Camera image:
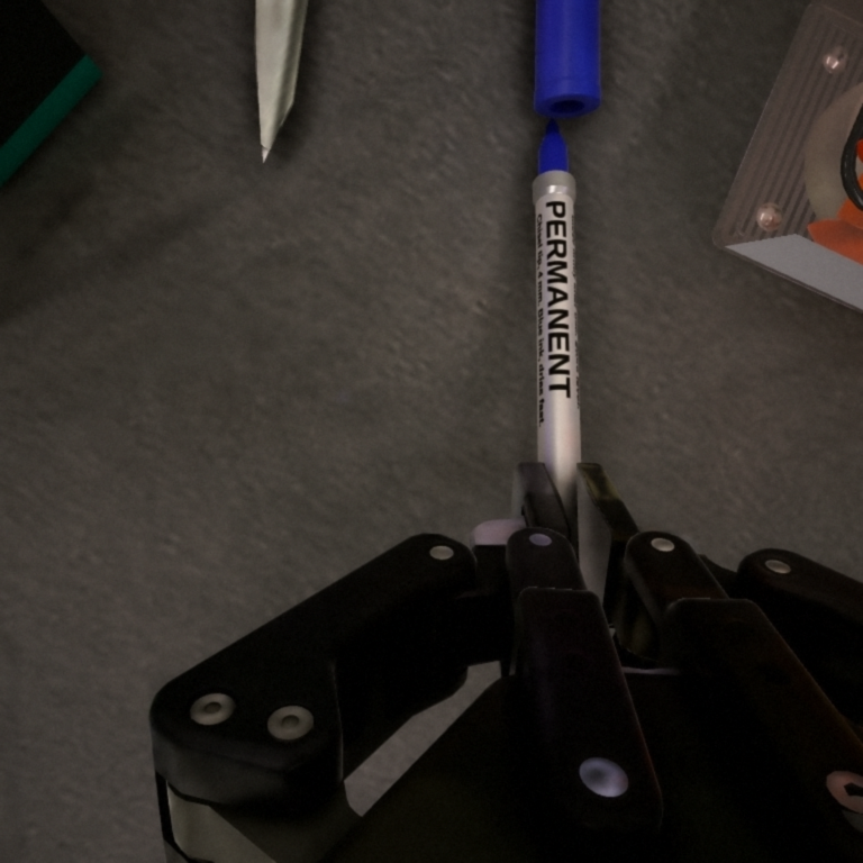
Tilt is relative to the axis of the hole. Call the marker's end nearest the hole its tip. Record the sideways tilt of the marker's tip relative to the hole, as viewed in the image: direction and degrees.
Left, 2°
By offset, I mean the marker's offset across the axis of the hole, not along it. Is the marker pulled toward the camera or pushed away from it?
pushed
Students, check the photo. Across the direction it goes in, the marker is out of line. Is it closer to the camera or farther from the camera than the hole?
Farther
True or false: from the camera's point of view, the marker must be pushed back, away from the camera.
False
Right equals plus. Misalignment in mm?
-4.2 mm
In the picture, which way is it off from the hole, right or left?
left
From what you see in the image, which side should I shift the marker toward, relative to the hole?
The right
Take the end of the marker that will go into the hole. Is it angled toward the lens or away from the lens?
Away from the lens
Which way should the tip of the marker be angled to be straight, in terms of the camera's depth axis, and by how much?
Toward the camera, 24°
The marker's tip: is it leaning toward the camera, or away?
away
